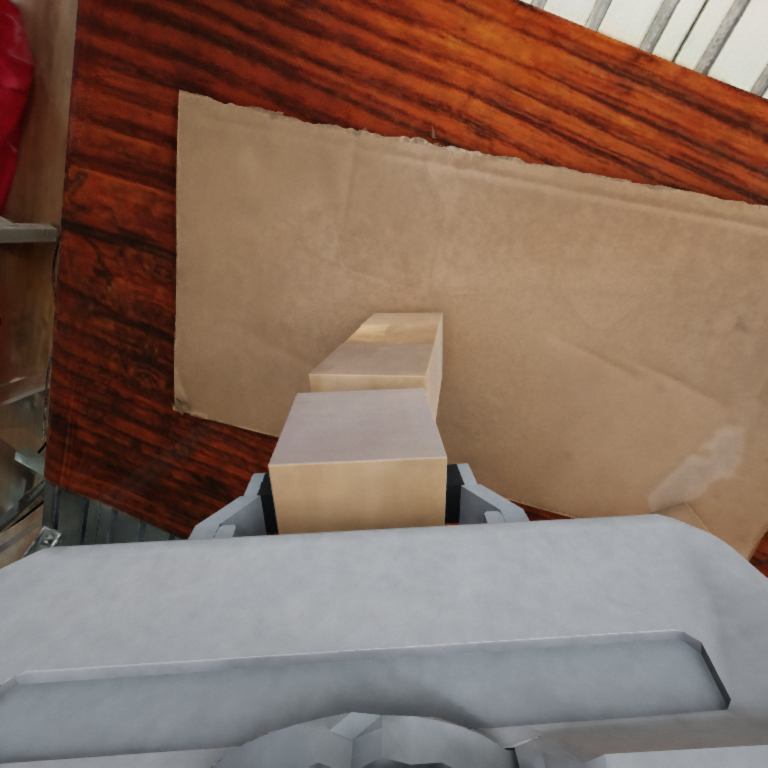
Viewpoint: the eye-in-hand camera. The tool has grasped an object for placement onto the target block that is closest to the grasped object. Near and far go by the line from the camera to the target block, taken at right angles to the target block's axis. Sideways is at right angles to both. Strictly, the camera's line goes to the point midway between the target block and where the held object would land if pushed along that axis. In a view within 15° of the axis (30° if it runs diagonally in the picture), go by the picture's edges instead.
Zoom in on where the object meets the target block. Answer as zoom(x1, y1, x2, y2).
zoom(210, 300, 500, 590)
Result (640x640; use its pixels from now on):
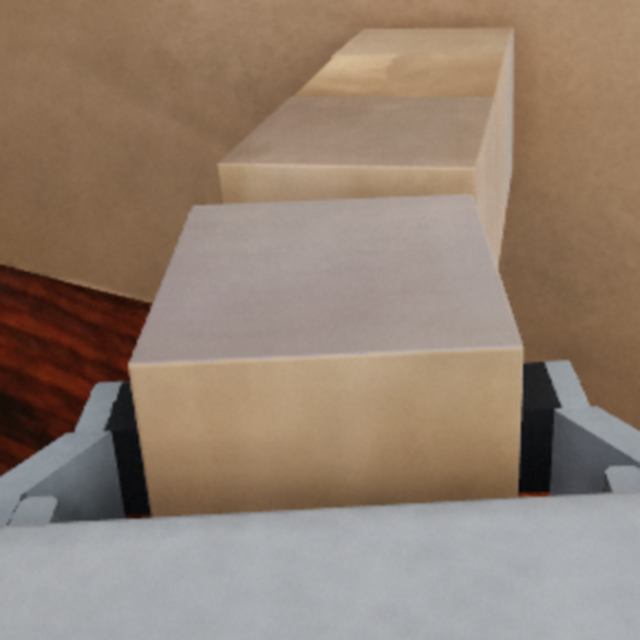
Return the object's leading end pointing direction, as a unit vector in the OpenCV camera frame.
[-0.03, -0.38, 0.93]
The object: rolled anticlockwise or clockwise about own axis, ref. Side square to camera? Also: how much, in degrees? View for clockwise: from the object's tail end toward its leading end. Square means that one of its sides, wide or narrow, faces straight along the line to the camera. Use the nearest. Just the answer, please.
anticlockwise, 4°
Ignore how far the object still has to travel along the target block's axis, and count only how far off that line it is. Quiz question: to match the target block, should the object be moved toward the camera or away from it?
Toward it
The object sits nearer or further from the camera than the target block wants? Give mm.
Further, 4 mm.
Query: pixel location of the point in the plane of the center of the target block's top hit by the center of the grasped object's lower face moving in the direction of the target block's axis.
[347, 306]
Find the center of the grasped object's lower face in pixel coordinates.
[338, 325]
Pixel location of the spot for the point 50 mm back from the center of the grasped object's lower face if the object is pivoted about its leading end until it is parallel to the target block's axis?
[273, 468]
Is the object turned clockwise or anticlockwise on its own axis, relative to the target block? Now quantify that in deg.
clockwise, 1°
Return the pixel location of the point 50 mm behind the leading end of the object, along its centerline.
[335, 478]
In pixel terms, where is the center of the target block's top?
[350, 291]
